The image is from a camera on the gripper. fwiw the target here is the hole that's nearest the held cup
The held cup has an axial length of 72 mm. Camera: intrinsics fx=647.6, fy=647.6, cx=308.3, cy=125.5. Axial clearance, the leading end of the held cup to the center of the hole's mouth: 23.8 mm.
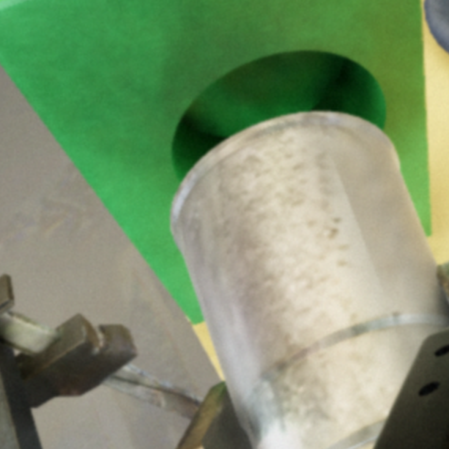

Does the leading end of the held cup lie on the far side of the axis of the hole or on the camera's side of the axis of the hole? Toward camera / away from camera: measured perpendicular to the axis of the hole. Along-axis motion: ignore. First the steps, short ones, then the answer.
Leading end at (288, 200), hole at (283, 141)
Gap along the axis ≈ 23.8 mm
Pushed straight in, it lands at (266, 139)
Its miss has a component of 8.1 px towards the camera
Scale that way ≈ 2.18 px/mm
Offset = 8.1 / 2.18 = 3.7 mm
Answer: Camera's side
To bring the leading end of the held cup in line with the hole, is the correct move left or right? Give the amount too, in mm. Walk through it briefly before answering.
Leading end at (288, 200), hole at (283, 141)
Gap along the axis ≈ 23.8 mm
Pushed straight in, it lands at (266, 139)
Its miss has a component of 15.3 px left
Scale that way ≈ 3.33 px/mm
Offset = 15.3 / 3.33 = 4.6 mm
Answer: 4.6 mm right
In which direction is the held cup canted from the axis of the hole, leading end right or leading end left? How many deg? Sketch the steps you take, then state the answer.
Leading end at (288, 200)
50 mm back along its center line: (353, 369)
If it were straight, that would be at (351, 371)
The difference has a component of 2.5 px right
At about 4.48 px/mm, that's 2.5 / 4.48 = 0.6 mm
Its rear end leans asin(0.6 / 50) = 1° that way, so its leading end points left
Answer: 1° left
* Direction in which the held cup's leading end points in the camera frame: [-0.31, -0.68, 0.66]
